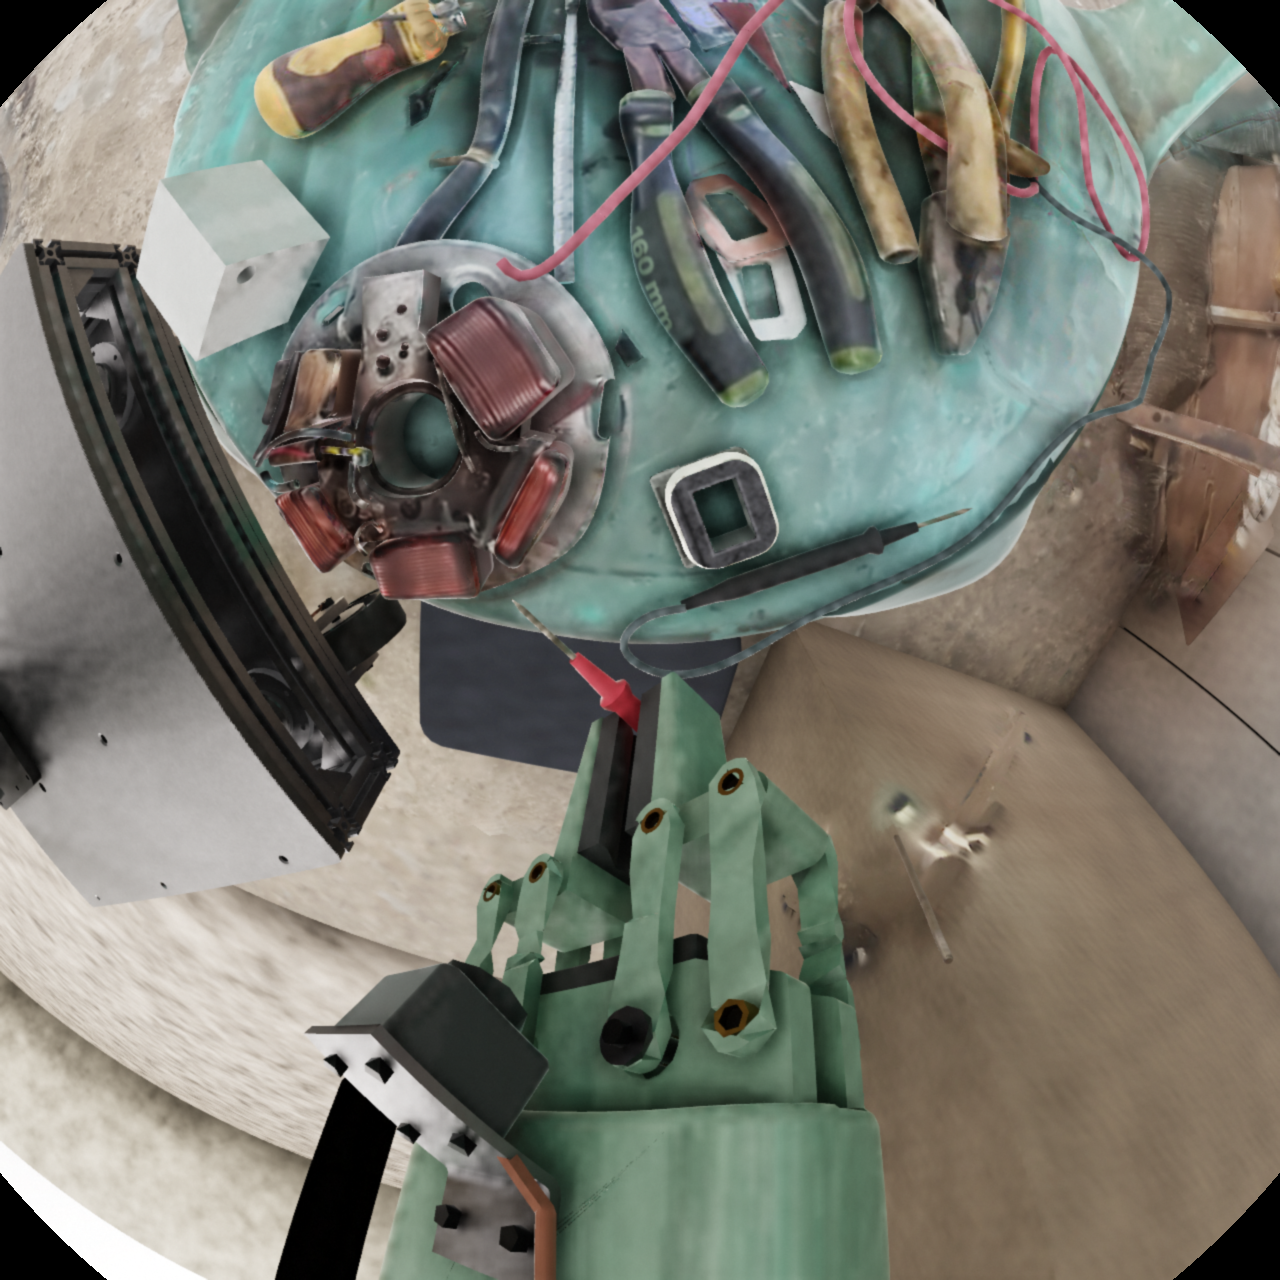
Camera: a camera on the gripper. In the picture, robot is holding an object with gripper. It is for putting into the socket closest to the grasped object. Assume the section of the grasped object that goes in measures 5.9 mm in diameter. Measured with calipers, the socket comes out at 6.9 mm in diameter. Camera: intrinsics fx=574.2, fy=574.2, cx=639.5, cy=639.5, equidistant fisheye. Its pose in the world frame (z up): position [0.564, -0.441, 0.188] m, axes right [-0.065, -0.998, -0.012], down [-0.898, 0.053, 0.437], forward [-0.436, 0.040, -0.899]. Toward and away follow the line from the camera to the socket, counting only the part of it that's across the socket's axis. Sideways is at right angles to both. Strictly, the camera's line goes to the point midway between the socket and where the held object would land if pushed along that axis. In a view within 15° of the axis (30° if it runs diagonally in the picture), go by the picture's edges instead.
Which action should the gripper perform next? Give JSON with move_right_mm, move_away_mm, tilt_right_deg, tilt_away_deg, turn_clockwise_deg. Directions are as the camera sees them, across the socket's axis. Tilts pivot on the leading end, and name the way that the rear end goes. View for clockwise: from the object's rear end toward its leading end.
{"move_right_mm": 2.5, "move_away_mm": 6.9, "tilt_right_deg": -5, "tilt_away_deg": 0, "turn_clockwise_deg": 0}

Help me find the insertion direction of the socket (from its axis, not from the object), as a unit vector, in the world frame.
[0.83, 0.56, 0.00]

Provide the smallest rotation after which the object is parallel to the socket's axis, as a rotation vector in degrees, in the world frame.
[-1, 2, -4]

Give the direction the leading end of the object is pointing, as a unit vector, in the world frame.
[0.78, 0.62, 0.03]

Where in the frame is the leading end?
[510, 598]

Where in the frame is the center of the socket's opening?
[246, 274]

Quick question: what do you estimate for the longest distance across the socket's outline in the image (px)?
24 px

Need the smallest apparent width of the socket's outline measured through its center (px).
11 px

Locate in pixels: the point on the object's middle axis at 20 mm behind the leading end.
[564, 648]

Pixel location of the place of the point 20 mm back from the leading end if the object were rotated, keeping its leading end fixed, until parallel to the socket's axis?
[559, 652]

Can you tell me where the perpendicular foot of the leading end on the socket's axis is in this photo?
[515, 589]
